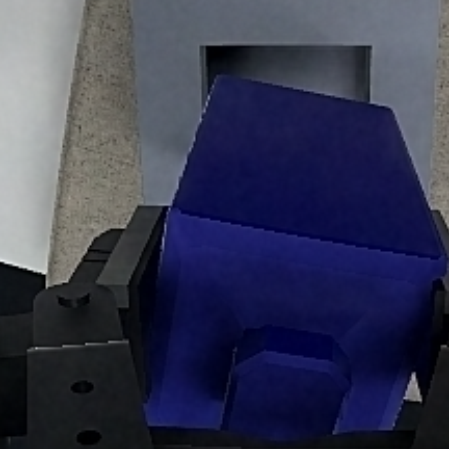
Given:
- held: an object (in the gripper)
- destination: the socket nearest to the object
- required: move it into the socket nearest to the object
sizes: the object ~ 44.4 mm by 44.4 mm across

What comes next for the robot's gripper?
Turn the object 12 degrees anticlockwise, as seen from its rear end. Then guide it straight in.

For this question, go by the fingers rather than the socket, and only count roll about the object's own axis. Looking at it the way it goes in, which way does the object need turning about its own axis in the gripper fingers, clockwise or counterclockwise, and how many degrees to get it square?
11° counterclockwise

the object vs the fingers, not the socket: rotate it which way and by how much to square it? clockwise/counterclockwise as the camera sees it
counterclockwise, 11°

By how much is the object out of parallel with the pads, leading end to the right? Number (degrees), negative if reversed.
0

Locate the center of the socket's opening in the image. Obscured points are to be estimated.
[285, 126]

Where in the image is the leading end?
[288, 172]

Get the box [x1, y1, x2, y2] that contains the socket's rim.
[199, 44, 372, 202]

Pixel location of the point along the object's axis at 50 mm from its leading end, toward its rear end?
[285, 270]

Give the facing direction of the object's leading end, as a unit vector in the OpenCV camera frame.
[0.00, -0.29, 0.96]

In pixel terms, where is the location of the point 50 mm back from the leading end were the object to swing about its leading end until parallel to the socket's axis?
[287, 270]

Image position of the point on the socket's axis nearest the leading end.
[285, 171]

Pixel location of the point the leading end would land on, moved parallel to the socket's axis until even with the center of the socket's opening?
[288, 127]
